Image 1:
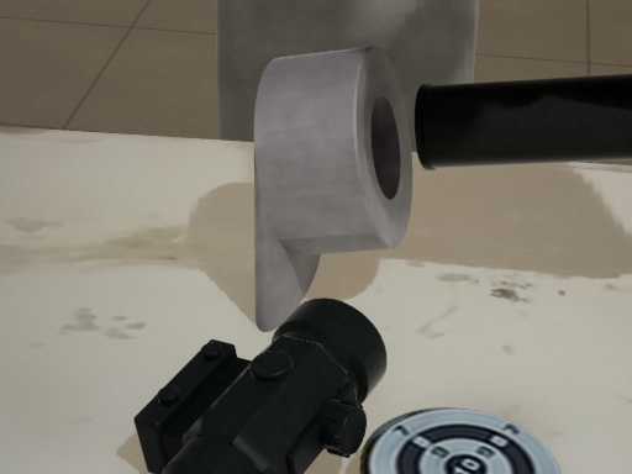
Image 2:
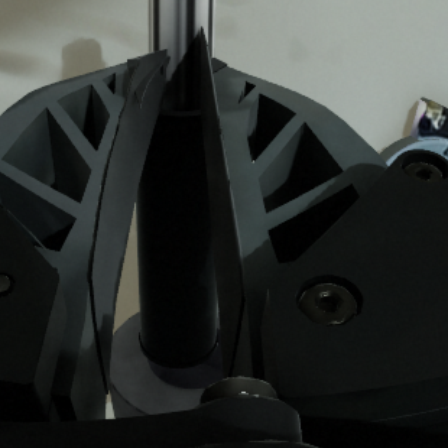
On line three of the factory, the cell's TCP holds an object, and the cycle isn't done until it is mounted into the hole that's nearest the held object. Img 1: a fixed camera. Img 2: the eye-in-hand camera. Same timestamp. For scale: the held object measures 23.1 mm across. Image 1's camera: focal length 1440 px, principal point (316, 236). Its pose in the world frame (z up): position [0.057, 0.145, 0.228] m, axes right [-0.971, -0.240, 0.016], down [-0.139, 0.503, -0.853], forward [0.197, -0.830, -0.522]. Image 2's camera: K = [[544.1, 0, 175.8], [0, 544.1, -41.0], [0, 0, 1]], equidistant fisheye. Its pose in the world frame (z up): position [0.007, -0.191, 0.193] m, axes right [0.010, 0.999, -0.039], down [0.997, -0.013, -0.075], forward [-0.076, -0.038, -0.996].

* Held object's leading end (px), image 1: (424, 127)
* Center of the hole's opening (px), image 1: (386, 147)
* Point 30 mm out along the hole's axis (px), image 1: (496, 136)
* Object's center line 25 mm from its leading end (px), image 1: (516, 122)
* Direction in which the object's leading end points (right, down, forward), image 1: [-0.95, 0.03, 0.32]
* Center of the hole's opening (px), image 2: (193, 354)
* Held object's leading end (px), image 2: (178, 341)
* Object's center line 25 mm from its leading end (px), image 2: (179, 282)
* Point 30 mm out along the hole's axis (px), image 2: (192, 291)
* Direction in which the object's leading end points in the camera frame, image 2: [-0.01, 0.99, 0.13]
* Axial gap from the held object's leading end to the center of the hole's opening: 10 mm
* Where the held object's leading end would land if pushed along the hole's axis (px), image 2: (178, 361)
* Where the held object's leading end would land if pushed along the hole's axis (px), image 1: (387, 131)
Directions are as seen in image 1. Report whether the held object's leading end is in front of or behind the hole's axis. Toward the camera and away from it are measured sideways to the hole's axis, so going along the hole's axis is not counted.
Behind
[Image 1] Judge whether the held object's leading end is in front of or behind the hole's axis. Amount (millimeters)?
3 mm behind
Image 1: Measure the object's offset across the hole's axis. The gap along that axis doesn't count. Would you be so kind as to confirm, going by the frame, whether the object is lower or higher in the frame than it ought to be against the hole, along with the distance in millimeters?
Higher, 4 mm
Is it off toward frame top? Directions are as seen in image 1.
Yes
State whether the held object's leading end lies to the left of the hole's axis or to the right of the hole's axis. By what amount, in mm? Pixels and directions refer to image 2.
4 mm left
